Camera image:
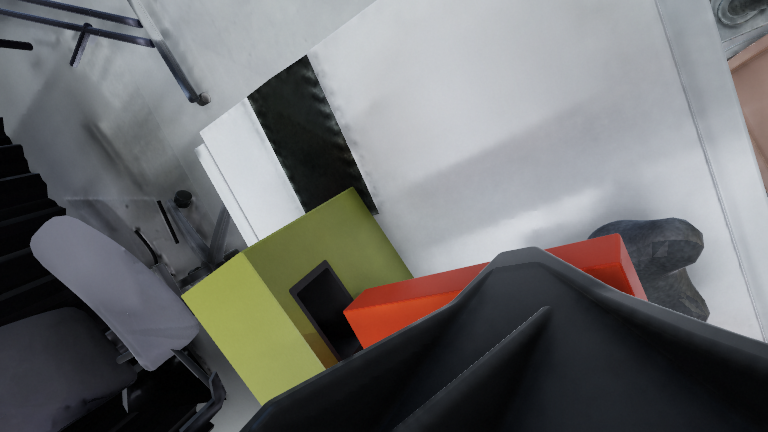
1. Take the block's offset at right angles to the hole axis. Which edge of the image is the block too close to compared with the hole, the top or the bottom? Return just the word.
bottom
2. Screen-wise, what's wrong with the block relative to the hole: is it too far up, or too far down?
It's too far down on the screen.
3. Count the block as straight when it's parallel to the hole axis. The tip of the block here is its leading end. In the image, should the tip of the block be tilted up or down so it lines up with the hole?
down
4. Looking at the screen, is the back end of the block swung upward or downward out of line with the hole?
downward
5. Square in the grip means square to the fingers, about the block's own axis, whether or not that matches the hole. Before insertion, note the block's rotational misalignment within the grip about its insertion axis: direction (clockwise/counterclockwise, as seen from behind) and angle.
Clockwise, 6°
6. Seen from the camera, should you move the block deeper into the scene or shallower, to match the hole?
Shallower
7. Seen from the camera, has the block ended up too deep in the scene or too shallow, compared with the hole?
Too deep
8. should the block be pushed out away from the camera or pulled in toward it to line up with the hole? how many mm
pulled in toward the camera, 6.6 mm
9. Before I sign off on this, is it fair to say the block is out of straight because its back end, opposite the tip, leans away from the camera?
No
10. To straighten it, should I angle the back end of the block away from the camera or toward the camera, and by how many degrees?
Away from the camera, 4 degrees
